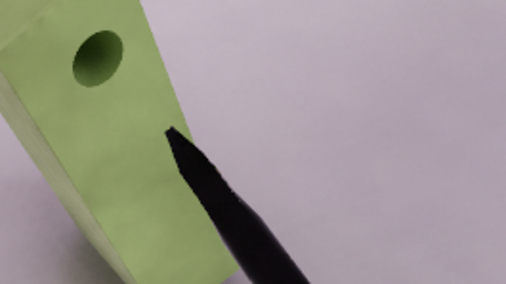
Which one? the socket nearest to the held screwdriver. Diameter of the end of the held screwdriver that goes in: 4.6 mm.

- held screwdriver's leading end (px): (170, 131)
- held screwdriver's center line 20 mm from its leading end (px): (260, 255)
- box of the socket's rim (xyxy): [72, 30, 123, 87]
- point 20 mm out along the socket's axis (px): (195, 144)
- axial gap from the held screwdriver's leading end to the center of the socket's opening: 12.6 mm
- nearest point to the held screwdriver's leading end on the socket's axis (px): (156, 110)
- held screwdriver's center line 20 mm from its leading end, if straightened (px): (283, 231)
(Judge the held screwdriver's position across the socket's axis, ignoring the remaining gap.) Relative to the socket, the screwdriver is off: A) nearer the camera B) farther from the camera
B
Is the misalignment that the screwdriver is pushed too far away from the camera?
Yes
